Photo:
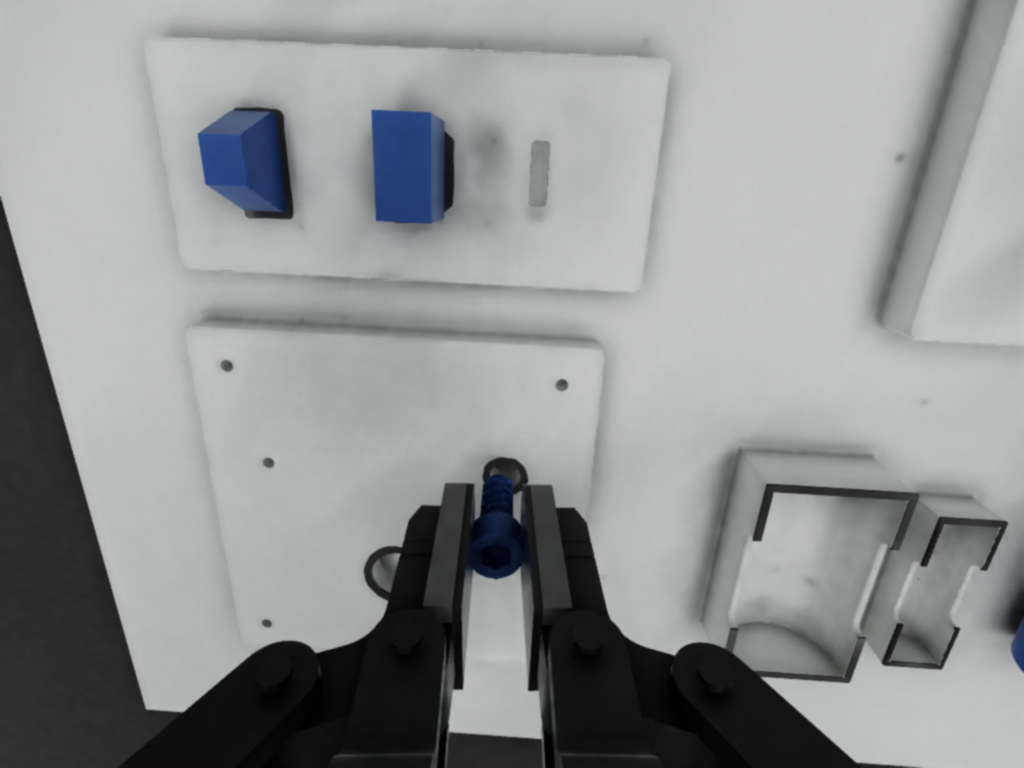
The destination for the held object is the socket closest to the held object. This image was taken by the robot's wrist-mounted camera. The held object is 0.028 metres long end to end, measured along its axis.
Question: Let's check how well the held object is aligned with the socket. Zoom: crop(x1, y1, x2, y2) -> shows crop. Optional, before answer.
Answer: crop(410, 450, 580, 620)
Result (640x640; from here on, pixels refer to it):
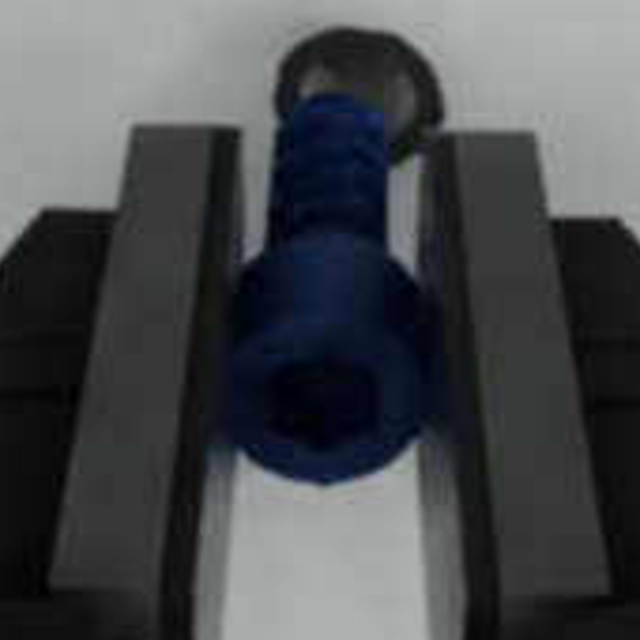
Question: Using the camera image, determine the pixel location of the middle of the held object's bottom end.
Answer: (330, 136)
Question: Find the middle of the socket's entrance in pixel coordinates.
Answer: (357, 101)
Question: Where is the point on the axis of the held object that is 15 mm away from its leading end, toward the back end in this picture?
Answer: (328, 264)
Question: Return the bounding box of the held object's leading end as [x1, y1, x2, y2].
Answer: [273, 87, 388, 185]
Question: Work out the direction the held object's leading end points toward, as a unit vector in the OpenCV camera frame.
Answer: [-0.02, -0.38, 0.93]
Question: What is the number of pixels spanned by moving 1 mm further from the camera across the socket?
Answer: 11.5
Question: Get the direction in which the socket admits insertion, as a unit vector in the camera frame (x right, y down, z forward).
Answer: [0.04, -0.36, 0.93]
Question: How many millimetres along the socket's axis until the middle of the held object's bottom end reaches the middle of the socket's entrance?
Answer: 7.7 mm
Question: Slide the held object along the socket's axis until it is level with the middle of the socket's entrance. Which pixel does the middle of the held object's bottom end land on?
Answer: (337, 82)
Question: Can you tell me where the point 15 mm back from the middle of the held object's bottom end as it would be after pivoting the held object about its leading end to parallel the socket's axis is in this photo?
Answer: (315, 260)
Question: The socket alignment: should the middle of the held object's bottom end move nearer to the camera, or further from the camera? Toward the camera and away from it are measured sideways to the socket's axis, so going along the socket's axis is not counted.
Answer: Further
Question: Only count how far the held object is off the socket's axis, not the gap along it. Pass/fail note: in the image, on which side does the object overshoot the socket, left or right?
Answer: Left
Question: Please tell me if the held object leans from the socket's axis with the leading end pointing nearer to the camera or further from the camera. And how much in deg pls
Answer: 0.9 deg nearer
